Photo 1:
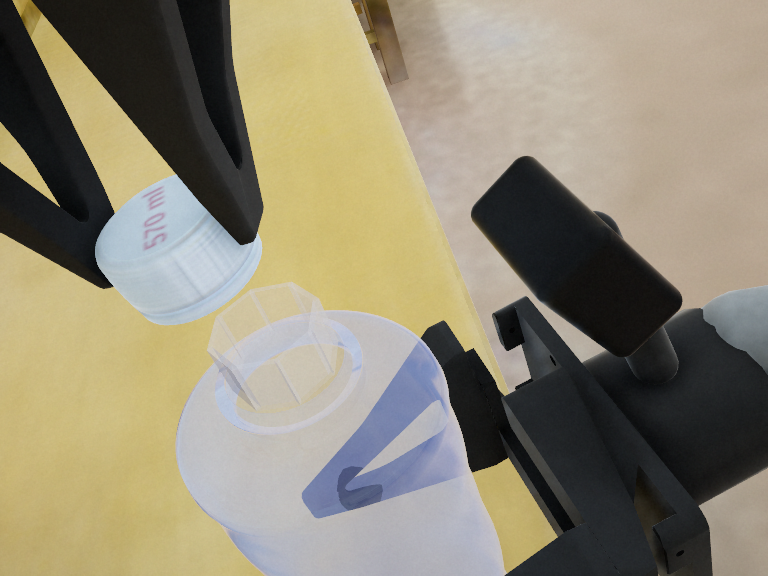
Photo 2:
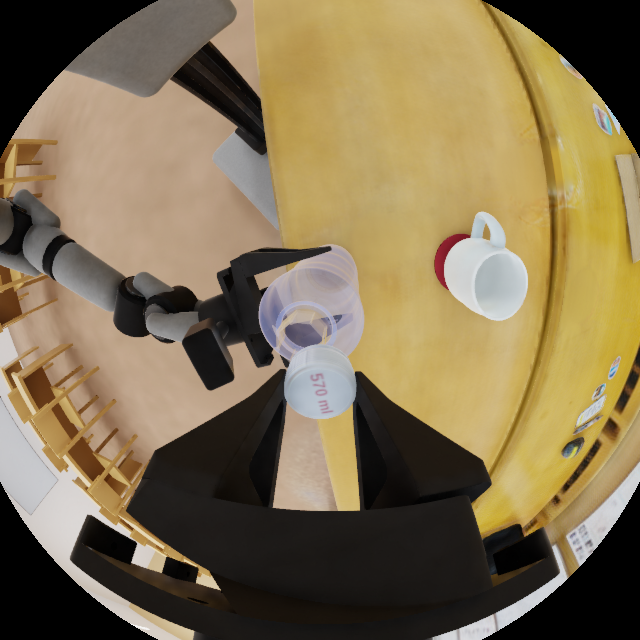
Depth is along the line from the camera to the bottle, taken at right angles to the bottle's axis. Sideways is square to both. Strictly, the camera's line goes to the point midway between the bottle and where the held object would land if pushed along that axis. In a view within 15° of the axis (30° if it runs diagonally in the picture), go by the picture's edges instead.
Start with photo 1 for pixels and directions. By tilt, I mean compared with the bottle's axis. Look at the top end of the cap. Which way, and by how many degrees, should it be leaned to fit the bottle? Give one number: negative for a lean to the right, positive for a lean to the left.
-5.4°
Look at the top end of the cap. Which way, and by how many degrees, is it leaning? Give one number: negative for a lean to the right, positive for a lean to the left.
+5.4°
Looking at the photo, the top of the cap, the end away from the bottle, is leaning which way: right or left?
left
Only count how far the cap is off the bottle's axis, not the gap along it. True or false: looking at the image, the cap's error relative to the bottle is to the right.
False
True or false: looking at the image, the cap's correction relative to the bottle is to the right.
True
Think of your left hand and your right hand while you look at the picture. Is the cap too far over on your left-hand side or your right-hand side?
It's too far over on the left-hand side.
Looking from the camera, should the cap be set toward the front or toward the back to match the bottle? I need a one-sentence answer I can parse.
It should be set toward the front.
